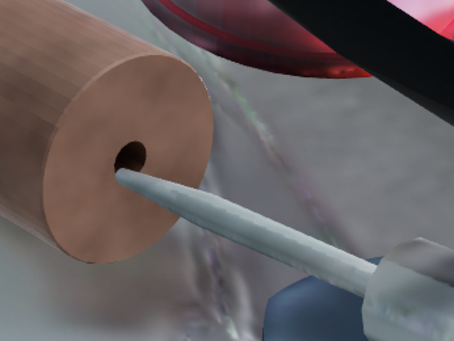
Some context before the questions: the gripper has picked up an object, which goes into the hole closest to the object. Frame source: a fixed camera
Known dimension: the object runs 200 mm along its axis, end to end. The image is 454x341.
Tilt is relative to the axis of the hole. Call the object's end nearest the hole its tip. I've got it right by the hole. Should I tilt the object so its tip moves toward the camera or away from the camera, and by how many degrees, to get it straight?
Tip toward the camera, 5.1°

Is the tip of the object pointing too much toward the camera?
No

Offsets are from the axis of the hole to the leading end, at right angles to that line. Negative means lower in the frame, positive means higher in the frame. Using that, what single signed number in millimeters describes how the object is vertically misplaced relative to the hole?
-3.1 mm

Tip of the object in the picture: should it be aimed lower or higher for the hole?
higher

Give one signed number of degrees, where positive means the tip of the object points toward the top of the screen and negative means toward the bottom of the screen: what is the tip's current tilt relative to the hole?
-4.2

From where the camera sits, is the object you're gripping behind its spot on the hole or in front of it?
In front

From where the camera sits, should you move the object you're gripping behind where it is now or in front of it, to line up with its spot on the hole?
Behind

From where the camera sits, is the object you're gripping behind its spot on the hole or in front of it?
In front
